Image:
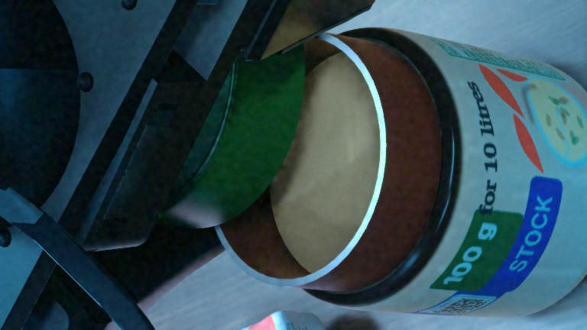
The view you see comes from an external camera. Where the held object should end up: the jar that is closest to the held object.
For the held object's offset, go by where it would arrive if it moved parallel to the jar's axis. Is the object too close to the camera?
No.

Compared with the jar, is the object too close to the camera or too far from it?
Too far

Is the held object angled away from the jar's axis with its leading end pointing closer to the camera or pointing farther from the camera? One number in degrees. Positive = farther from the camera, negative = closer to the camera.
-0.4

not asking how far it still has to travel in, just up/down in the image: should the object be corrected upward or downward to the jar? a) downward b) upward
a

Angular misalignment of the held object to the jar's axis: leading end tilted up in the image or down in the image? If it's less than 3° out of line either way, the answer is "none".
none
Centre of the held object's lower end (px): x=206, y=86
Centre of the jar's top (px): x=291, y=157
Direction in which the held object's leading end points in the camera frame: [0.72, 0.10, 0.69]
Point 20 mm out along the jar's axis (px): x=227, y=148
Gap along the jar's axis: 0.32 cm
